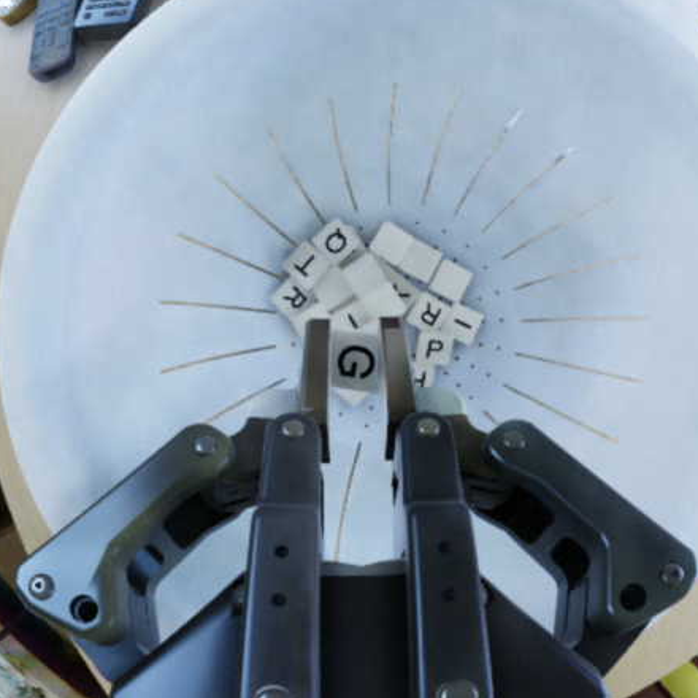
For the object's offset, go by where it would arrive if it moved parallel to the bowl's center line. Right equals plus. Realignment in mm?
26 mm
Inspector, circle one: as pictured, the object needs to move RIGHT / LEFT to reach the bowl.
Right
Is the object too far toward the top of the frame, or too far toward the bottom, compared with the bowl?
Too far toward the bottom
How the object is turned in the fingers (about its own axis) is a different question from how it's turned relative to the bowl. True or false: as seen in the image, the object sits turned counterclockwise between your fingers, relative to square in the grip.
False
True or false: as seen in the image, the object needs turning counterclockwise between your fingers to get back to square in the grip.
True
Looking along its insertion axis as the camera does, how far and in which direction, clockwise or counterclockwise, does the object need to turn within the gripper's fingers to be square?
It needs to turn 10.5° counterclockwise in the fingers.
